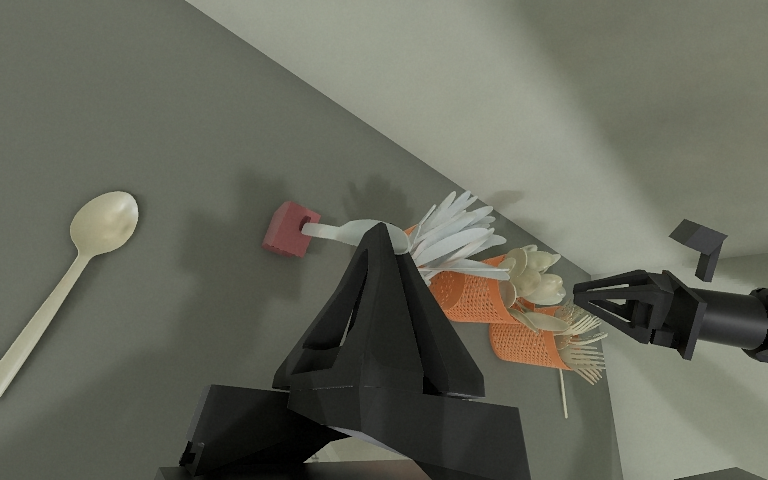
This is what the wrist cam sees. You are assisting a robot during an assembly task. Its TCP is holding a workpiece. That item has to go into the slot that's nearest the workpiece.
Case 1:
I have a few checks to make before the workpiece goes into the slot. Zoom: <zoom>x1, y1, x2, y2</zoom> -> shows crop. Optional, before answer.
<zoom>250, 190, 350, 290</zoom>
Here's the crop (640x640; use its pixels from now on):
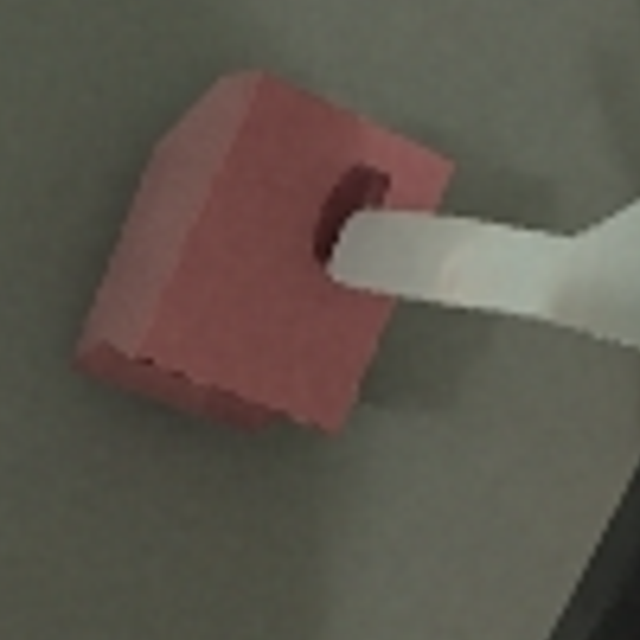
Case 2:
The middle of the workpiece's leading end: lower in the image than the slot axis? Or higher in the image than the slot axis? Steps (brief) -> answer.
Leading end at (345, 245), slot at (348, 216)
Gap along the axis ≈ 2.5 mm
Pushed straight in, it lands at (340, 244)
Its miss has a component of 27.9 px toward the bottom of the picture
Scale that way ≈ 6.82 px/mm
Offset = 27.9 / 6.82 = 4.1 mm
Answer: Lower
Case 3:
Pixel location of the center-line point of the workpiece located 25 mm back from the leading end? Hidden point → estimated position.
(393, 252)
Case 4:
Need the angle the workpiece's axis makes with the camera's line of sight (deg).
15
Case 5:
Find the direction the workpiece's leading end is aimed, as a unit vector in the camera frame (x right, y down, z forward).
[-0.51, -0.08, 0.86]
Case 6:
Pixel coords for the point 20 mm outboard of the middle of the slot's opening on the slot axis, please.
(386, 222)
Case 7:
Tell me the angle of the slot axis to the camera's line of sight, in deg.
15
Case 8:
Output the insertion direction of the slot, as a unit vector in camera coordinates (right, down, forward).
[-0.51, -0.09, 0.86]
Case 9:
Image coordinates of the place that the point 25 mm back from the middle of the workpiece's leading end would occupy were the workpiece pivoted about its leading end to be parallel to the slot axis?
(393, 255)
